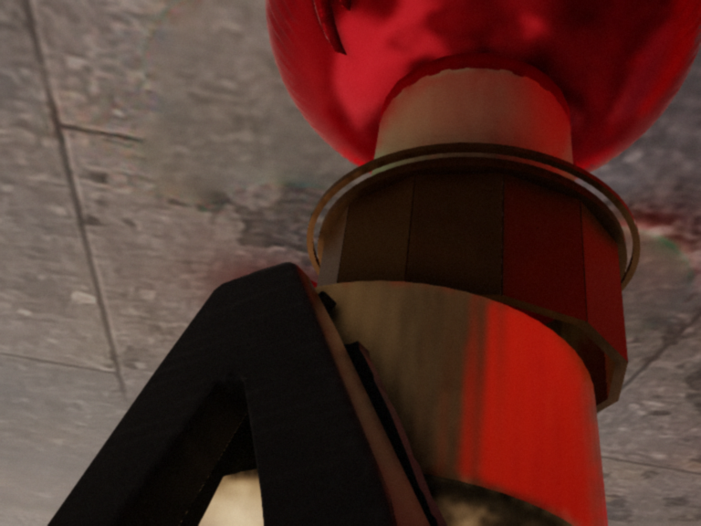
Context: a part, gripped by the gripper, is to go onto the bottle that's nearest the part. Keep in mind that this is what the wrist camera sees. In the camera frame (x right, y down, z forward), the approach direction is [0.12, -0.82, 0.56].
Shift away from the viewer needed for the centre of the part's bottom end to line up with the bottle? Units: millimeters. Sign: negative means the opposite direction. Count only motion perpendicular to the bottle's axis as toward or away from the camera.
0.9
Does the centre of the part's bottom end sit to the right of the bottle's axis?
No
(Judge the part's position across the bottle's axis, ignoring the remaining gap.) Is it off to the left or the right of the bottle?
left
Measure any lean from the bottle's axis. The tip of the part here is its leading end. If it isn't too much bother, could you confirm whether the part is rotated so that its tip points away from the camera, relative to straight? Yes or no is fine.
Yes
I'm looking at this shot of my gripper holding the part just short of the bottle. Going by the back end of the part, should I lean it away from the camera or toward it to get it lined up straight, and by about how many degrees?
Away from the camera, 5°
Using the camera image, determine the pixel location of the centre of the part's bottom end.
(404, 391)
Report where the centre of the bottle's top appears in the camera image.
(461, 377)
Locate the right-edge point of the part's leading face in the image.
(591, 409)
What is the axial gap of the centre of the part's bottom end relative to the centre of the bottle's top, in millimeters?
3.2 mm
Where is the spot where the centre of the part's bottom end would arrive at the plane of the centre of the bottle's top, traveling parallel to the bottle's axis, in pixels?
(406, 369)
